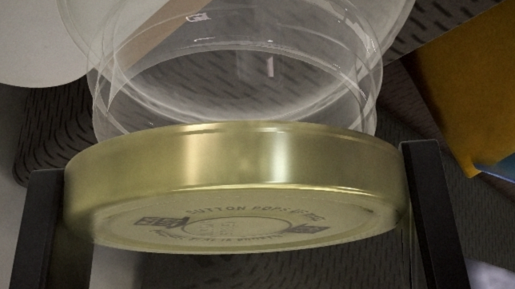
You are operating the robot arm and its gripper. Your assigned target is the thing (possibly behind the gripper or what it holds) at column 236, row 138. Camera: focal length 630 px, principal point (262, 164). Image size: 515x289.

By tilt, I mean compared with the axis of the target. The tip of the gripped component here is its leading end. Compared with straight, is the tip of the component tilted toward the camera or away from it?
The tip is tilted 16° toward the camera.

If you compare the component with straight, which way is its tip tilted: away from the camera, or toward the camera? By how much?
Toward the camera, 16 degrees

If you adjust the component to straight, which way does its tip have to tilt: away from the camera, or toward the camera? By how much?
Away from the camera, 16 degrees

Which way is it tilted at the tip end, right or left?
left

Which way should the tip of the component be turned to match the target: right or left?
Right
